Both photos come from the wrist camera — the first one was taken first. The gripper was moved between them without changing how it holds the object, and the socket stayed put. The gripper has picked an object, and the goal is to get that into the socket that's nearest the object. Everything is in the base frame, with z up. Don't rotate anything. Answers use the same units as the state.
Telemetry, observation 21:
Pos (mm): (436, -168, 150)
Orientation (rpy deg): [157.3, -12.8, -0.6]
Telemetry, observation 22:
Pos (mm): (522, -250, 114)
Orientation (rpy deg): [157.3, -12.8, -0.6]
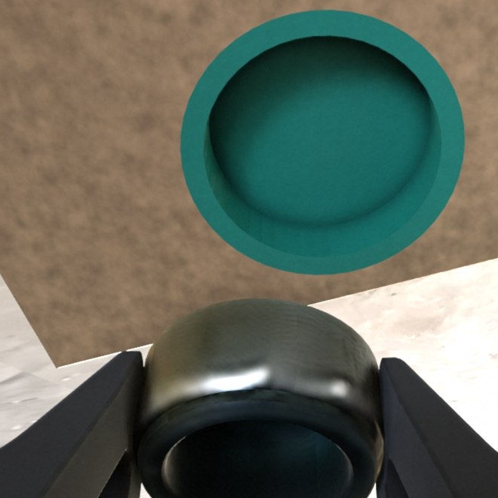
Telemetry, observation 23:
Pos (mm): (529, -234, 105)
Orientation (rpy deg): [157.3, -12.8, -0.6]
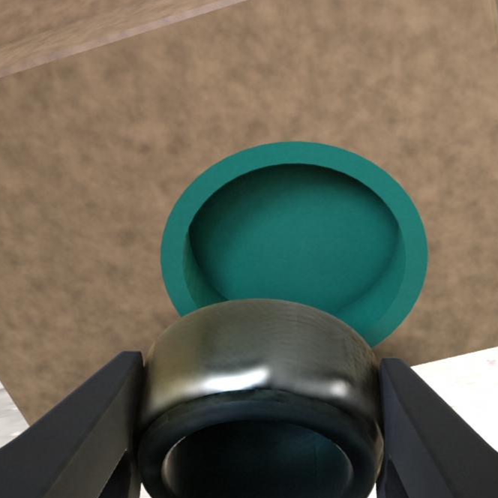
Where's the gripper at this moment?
(529, -234, 105)
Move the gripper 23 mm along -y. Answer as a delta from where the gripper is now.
(0, -23, 0)
